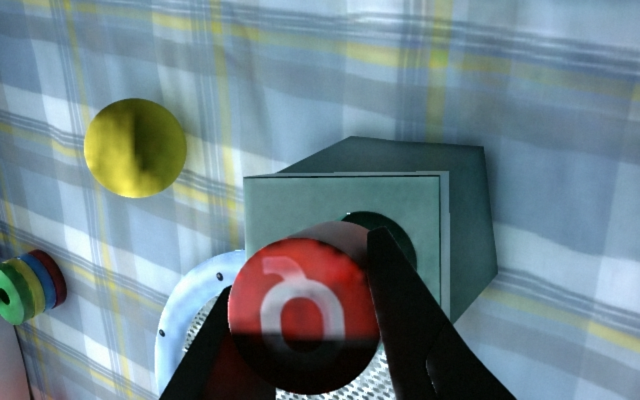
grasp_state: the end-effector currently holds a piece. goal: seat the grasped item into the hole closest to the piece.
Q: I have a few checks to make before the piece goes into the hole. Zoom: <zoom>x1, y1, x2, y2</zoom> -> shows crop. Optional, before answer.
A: <zoom>270, 110, 560, 400</zoom>
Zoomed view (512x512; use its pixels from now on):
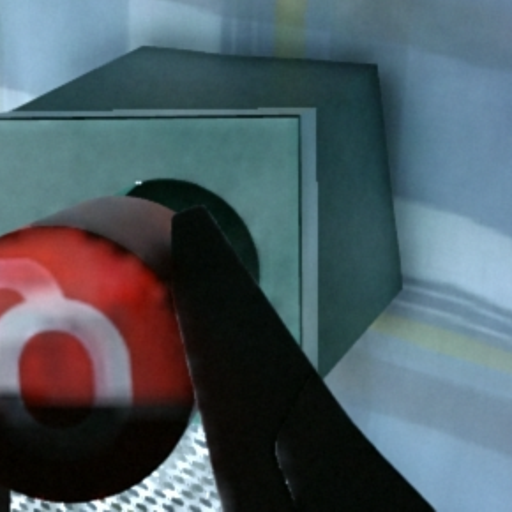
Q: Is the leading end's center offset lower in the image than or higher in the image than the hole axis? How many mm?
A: higher, 4.8 mm
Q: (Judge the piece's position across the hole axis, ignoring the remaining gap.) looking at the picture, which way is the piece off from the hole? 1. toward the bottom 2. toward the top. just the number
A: 2
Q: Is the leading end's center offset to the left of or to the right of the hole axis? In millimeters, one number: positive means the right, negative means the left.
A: 6.0
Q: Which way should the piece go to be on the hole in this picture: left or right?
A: left
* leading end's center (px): (121, 310)
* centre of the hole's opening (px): (166, 271)
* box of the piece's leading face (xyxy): [12, 195, 237, 423]
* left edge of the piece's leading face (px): (12, 303)
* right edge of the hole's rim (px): (259, 275)
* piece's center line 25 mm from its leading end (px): (65, 358)
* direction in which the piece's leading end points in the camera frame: [0.27, -0.08, 0.96]
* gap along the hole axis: 55.4 mm
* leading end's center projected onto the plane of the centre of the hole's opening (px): (200, 245)
